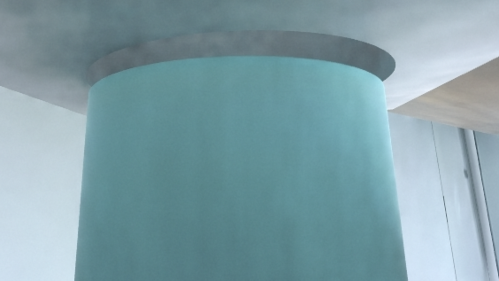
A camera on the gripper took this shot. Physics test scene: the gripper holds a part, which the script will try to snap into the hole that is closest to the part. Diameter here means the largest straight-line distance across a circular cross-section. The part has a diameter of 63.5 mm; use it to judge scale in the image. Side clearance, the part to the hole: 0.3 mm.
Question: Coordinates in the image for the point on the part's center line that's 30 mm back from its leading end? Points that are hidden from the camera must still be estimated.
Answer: [241, 240]
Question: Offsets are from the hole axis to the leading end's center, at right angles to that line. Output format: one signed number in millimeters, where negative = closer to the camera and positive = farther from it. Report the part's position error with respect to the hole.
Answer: 3.4
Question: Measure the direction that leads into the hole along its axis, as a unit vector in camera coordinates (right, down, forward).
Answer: [-0.04, -0.97, 0.23]
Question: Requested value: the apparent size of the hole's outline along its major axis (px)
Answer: 309 px
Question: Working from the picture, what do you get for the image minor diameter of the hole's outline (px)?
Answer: 79 px
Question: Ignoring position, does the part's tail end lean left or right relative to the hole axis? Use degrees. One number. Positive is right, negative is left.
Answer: -1
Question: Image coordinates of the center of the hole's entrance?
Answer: [242, 85]
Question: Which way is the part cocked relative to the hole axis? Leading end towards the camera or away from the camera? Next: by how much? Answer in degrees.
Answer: Away, 1 degree
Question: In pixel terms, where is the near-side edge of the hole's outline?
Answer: [241, 30]
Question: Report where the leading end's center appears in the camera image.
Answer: [238, 101]
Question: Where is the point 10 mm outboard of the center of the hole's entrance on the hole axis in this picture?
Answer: [243, 130]
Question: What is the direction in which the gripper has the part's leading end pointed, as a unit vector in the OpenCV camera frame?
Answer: [-0.03, -0.97, 0.24]
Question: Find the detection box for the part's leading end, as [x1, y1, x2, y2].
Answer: [88, 54, 383, 123]
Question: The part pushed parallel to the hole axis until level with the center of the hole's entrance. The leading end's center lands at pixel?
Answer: [237, 89]
